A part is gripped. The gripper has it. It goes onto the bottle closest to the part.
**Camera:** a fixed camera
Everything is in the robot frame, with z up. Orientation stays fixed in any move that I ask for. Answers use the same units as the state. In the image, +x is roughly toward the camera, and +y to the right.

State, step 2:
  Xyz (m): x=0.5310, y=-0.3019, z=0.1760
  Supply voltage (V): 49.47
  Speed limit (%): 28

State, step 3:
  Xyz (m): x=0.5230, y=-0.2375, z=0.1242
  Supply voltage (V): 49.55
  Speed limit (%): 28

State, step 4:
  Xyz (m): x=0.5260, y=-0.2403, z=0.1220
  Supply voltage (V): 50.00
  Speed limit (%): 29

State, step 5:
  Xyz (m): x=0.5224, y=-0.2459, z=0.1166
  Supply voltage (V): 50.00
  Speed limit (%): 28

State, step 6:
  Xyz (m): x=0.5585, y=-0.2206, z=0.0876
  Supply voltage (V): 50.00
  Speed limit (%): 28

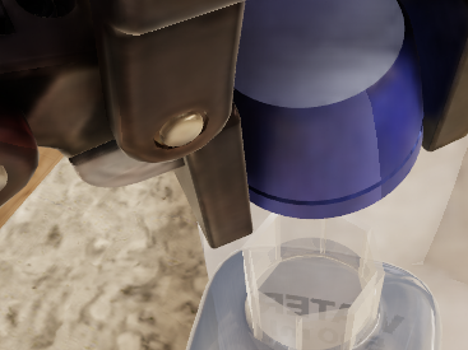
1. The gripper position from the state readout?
x=0.5585, y=-0.2206, z=0.0876

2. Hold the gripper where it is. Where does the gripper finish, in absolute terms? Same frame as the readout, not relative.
x=0.5585, y=-0.2206, z=0.0876
